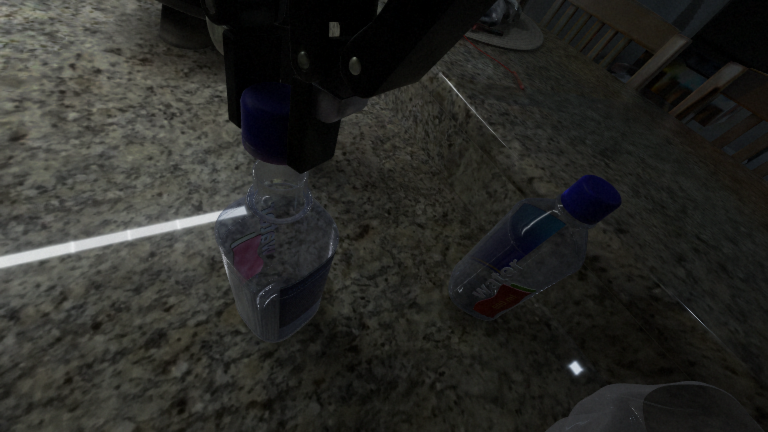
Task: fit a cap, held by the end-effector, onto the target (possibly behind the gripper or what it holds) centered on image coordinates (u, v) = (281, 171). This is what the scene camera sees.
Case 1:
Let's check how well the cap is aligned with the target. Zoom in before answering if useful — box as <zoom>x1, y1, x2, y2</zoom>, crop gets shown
<zoom>190, 60, 330, 200</zoom>
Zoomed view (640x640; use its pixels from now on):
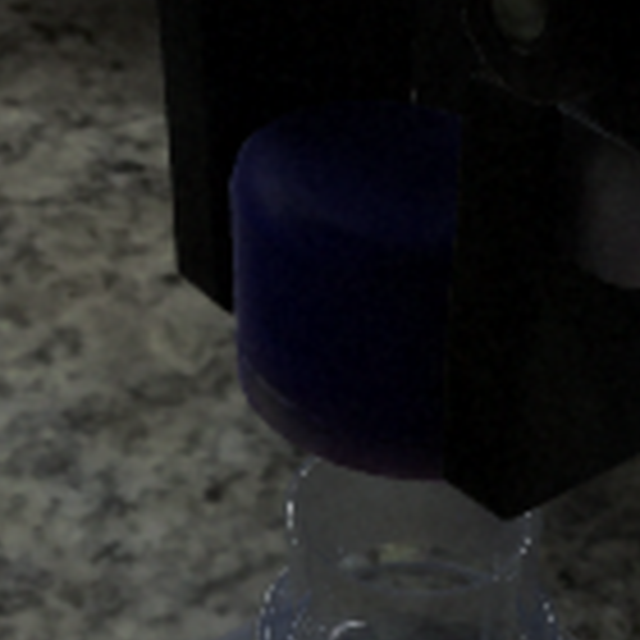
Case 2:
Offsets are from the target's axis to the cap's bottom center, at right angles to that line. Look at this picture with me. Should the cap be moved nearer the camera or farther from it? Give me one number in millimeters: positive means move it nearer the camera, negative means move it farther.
+4.3 mm
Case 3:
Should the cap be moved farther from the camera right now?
No
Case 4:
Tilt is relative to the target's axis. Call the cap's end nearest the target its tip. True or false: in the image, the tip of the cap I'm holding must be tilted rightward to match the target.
True
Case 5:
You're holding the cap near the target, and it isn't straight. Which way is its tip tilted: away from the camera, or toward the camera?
toward
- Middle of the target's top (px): (416, 511)
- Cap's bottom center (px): (413, 382)
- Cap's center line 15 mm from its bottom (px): (420, 242)
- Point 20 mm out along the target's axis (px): (417, 357)
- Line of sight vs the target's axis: 44 deg
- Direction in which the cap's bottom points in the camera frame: [-0.28, 0.67, 0.69]
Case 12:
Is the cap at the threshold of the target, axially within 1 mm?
No
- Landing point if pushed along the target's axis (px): (413, 481)
